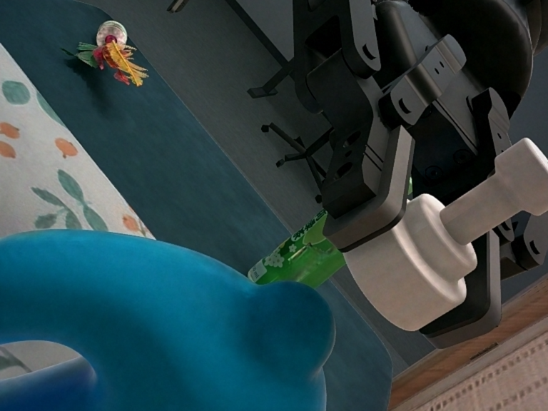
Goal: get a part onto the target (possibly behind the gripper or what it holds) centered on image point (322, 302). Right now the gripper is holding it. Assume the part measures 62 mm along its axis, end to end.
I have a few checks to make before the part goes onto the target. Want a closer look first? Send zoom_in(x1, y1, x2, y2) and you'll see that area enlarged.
zoom_in(280, 130, 540, 390)
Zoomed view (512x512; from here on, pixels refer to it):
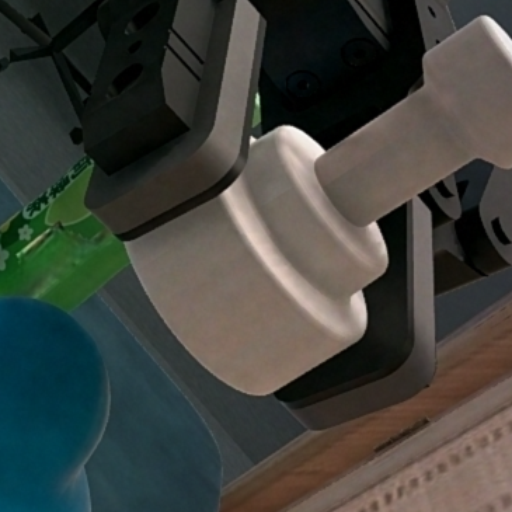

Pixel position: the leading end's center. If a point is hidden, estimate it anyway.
[197, 285]

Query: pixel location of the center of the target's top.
[83, 339]

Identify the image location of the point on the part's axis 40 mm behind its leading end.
[437, 129]

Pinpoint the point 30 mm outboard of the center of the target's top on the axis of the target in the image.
[242, 220]

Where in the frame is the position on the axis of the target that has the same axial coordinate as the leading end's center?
[180, 267]

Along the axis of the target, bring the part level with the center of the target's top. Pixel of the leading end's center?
[101, 356]

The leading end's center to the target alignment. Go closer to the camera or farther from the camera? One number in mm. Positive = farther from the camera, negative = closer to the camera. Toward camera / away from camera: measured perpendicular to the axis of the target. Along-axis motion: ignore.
-1.7

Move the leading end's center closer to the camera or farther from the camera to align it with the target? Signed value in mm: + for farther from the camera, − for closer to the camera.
-1.7

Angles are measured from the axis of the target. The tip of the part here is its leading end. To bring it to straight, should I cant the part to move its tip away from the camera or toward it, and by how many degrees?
Tip toward the camera, 6.5°

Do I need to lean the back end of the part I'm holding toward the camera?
No.

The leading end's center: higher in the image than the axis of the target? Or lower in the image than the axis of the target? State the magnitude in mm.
lower, 3.5 mm

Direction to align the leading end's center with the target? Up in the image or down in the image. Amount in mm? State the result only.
up, 3.5 mm

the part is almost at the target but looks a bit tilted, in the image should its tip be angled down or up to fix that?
its tip should be angled down.

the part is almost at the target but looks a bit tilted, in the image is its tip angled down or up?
its tip is angled up.
